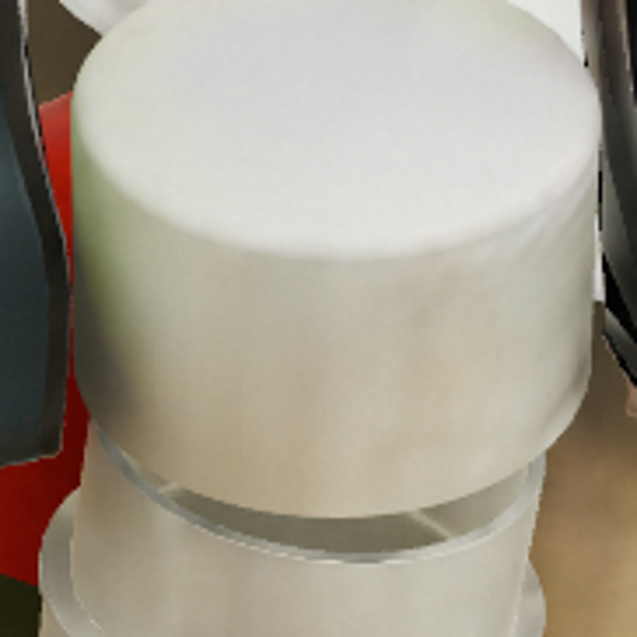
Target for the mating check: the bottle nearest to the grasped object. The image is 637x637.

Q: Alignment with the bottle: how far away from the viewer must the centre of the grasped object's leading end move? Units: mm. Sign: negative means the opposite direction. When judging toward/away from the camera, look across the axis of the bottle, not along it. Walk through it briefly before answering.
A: Lower end at (333,352), bottle at (321,425)
Gap along the axis ≈ 5.3 mm
Pushed straight on, it lands at (323,421)
Its miss has a component of 3.4 px away from the viewer
Scale that way ≈ 8.32 px/mm
Offset = 3.4 / 8.32 = 0.4 mm
=> -0.4
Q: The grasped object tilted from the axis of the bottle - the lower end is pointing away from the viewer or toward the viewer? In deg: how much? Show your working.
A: Lower end at (333,352)
20 mm back along its center line: (337,87)
If it were straight, that would be at (376,73)
The difference has a component of 16.0 px toward the viewer
At about 7.45 px/mm, that's 16.0 / 7.45 = 2.1 mm
Its rear end leans asin(2.1 / 20) = 6° that way, so its lower end points away from the viewer
=> away, 6°
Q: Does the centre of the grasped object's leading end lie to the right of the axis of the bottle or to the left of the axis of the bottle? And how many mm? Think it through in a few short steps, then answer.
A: Lower end at (333,352), bottle at (321,425)
Gap along the axis ≈ 5.3 mm
Pushed straight on, it lands at (323,421)
Its miss has a component of 1.4 px to the right
Scale that way ≈ 15.59 px/mm
Offset = 1.4 / 15.59 = 0.1 mm
=> right, 0.1 mm
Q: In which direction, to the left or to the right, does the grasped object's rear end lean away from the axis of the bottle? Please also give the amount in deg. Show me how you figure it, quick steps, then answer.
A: Lower end at (333,352)
20 mm back along its center line: (337,87)
If it were straight, that would be at (376,73)
The difference has a component of 36.6 px to the left
At about 16.64 px/mm, that's 36.6 / 16.64 = 2.2 mm
Its rear end leans asin(2.2 / 20) = 6° that way, so its lower end points to the right
=> left, 6°
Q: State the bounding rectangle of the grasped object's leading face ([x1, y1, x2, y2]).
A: [74, 203, 590, 519]
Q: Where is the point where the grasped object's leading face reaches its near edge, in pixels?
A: (311,519)
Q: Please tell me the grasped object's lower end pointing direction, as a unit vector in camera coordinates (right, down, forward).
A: [-0.07, 0.79, 0.61]
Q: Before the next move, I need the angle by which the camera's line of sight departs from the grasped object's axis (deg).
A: 53°
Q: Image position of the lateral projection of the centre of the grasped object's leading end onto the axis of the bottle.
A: (332,355)
